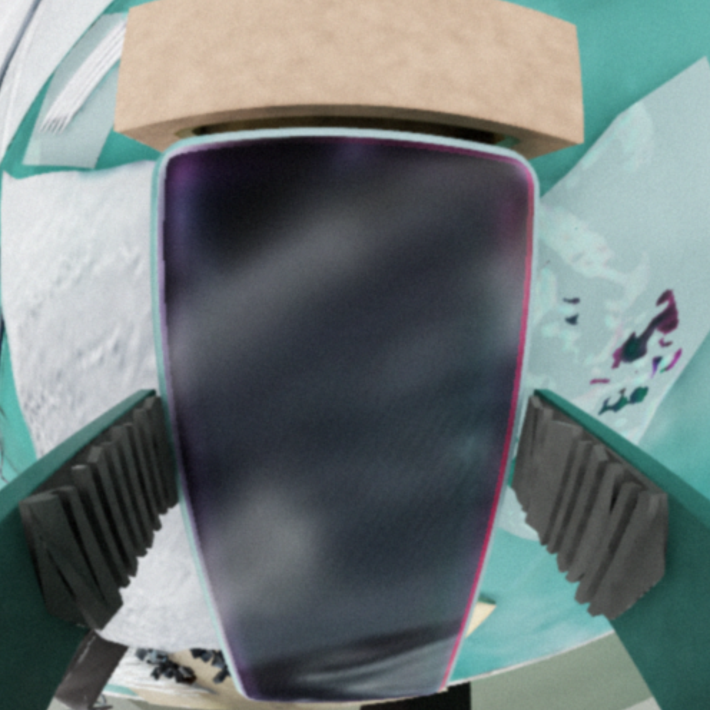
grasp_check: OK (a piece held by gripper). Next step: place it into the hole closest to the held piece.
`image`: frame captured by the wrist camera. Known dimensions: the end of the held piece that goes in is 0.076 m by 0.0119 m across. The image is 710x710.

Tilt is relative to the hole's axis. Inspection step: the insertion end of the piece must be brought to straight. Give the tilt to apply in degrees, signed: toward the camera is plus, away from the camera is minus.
5°
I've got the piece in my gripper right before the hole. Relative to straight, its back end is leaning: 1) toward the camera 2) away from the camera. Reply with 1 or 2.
1
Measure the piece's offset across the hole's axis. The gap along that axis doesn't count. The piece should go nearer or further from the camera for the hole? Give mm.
Further, 21 mm.
